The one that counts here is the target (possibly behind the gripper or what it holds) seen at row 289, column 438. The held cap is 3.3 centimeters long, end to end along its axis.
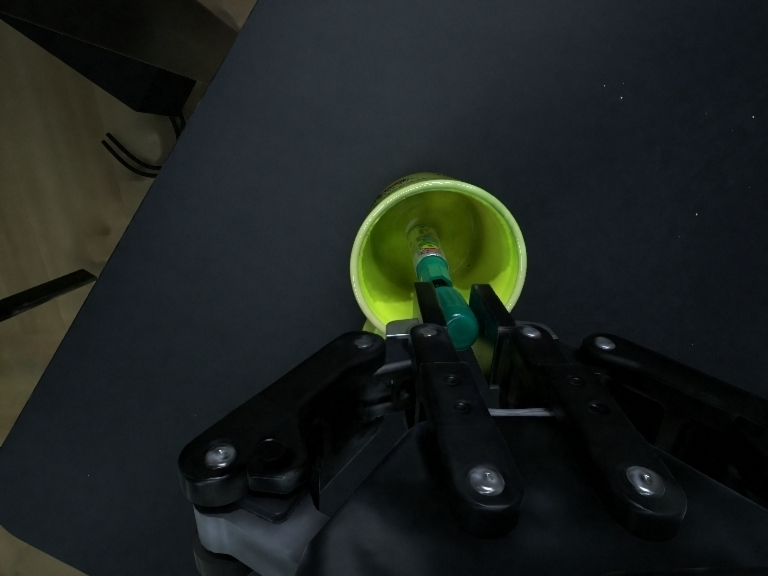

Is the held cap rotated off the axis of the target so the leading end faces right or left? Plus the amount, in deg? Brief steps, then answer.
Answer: Leading end at [443, 307]
30 mm back along its center line: [457, 330]
If it were straight, that would be at [452, 336]
The difference has a component of 6.0 px right
At about 2.94 px/mm, that's 6.0 / 2.94 = 2.0 mm
Its back end leans asin(2.0 / 30) = 4° that way, so its leading end points left
=> 4 degrees left
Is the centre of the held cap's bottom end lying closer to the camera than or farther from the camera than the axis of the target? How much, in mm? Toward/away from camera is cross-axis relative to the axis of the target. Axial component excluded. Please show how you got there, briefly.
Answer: Leading end at [443, 307], target at [438, 289]
Gap along the axis ≈ 9.6 mm
Pushed straight on, it lands at [441, 299]
Its miss has a component of 10.0 px farther from the camera
Scale that way ≈ 2.22 px/mm
Offset = 10.0 / 2.22 = 4.5 mm
=> 4.5 mm farther
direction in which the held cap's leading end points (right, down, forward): [-0.03, -0.22, 0.97]
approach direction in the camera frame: [0.02, -0.30, 0.95]
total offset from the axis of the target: 4.5 mm
